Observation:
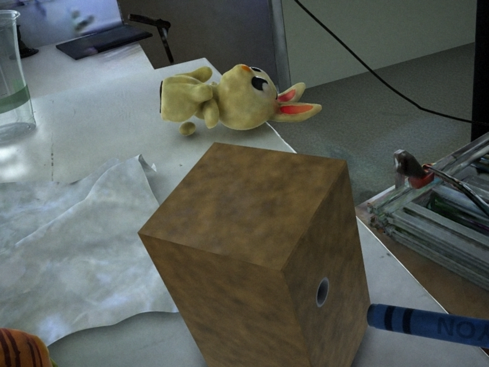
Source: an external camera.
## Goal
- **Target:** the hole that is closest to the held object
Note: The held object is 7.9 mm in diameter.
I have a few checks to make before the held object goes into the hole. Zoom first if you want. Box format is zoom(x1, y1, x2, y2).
zoom(260, 147, 480, 367)
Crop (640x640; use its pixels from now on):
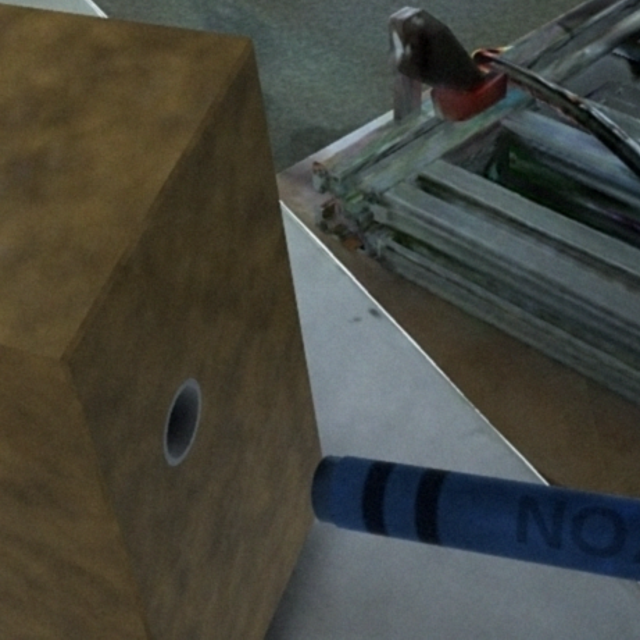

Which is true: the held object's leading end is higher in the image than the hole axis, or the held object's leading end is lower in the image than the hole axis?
Lower

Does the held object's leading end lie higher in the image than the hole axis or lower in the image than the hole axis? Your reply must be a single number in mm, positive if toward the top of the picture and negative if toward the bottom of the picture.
-2.9

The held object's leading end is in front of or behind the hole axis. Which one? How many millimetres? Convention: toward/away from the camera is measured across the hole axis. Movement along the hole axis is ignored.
1.9 mm in front

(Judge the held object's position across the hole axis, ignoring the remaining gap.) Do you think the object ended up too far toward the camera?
Yes

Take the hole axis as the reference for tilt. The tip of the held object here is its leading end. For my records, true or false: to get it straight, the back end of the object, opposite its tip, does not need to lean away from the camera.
False

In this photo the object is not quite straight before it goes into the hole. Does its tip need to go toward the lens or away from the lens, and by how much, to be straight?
Toward the lens, 8°

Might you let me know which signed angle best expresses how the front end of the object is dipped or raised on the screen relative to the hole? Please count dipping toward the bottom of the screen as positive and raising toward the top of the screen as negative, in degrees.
+6°
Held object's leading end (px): (323, 488)
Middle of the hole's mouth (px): (182, 422)
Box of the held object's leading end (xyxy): [308, 454, 336, 522]
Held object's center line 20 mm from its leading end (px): (503, 518)
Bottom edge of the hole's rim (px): (173, 458)
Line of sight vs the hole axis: 69 degrees
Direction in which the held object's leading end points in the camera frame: [-0.79, -0.01, 0.61]
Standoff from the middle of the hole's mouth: 18.5 mm
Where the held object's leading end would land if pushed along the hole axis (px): (171, 445)
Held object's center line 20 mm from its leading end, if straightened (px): (507, 541)
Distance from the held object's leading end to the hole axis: 3.5 mm
